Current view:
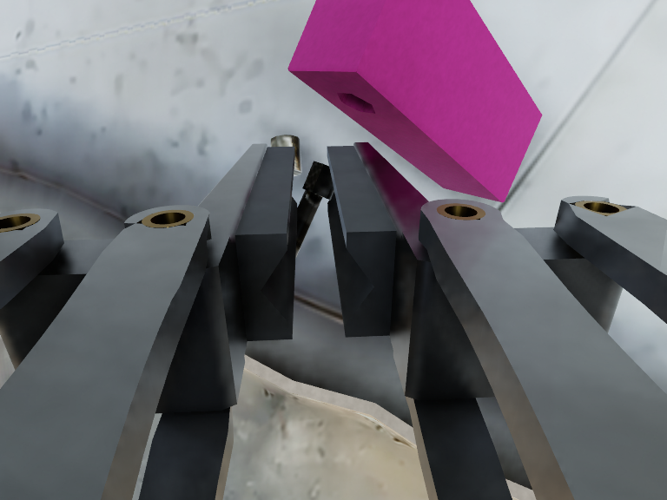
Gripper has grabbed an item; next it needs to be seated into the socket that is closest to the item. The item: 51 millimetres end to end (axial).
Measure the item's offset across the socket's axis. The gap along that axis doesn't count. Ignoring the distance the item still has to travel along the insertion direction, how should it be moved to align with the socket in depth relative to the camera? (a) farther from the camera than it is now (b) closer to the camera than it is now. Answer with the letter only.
a
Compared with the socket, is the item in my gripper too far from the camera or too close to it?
It's too close to the camera.
